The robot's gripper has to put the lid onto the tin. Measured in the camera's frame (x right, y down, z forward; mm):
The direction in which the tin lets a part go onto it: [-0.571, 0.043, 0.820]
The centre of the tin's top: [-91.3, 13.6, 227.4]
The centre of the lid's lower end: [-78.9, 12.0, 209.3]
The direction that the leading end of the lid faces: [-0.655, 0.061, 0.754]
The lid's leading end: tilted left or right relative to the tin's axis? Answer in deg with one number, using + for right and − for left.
-6
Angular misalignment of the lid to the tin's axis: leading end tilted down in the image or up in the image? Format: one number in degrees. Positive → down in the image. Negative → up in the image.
1
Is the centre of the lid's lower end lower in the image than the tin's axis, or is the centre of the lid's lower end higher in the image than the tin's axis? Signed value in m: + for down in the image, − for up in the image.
-0.0007
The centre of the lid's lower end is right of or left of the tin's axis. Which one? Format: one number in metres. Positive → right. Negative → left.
-0.0002
